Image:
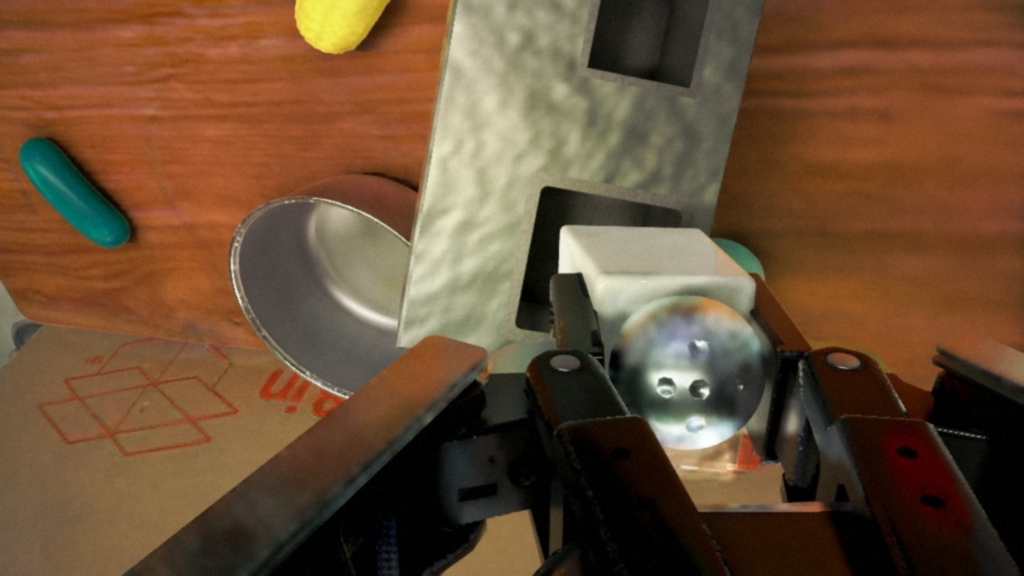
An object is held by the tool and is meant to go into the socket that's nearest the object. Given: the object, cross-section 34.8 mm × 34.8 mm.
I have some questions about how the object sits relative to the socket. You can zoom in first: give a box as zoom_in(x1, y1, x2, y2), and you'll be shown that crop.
zoom_in(460, 100, 910, 550)
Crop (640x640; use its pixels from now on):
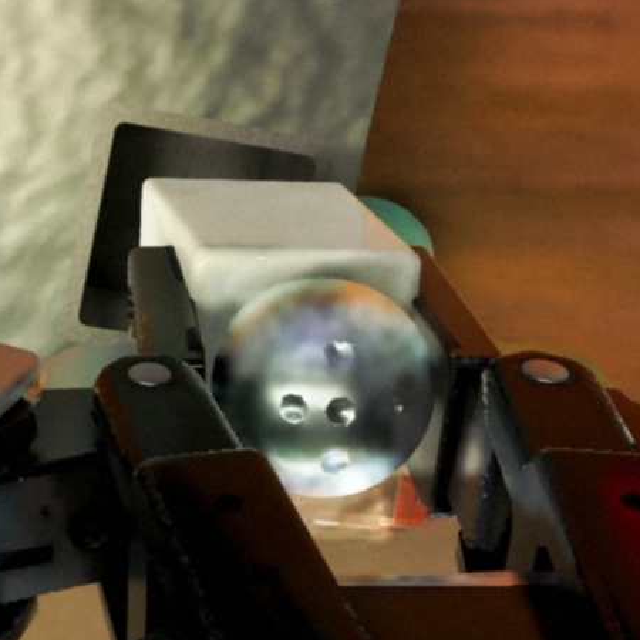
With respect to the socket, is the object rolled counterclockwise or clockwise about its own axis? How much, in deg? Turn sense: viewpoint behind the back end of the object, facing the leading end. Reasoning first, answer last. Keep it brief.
Across its leading end, its midline runs from (138, 276) to (338, 281)
Matched to the socket, that would run from (140, 261) to (335, 297)
So it's rolled about 9° counterclockwise
Answer: Counterclockwise, 9°
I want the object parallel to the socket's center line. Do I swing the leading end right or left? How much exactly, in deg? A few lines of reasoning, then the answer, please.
Leading end at (238, 279)
50 mm back along its center line: (292, 349)
If it were straight, that would be at (331, 364)
The difference has a component of 39.1 px left
At about 7.34 px/mm, that's 39.1 / 7.34 = 5.3 mm
Its back end leans asin(5.3 / 50) = 6° that way, so its leading end points right
Answer: Left, 6°
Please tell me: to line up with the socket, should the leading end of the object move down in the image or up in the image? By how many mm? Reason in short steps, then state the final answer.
Leading end at (238, 279), socket at (196, 241)
Gap along the axis ≈ 15.6 mm
Pushed straight in, it lands at (217, 260)
Its miss has a component of 19.8 px down in the image
Scale that way ≈ 5.26 px/mm
Offset = 19.8 / 5.26 = 3.8 mm
Answer: Up, 3.8 mm
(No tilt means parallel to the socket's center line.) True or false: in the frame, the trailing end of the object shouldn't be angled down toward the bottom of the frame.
False
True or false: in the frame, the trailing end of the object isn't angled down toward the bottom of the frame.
True
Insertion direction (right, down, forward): [-0.11, -0.22, 0.97]
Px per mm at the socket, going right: 5.3
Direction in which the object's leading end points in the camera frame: [-0.01, -0.17, 0.98]
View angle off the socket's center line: 17°
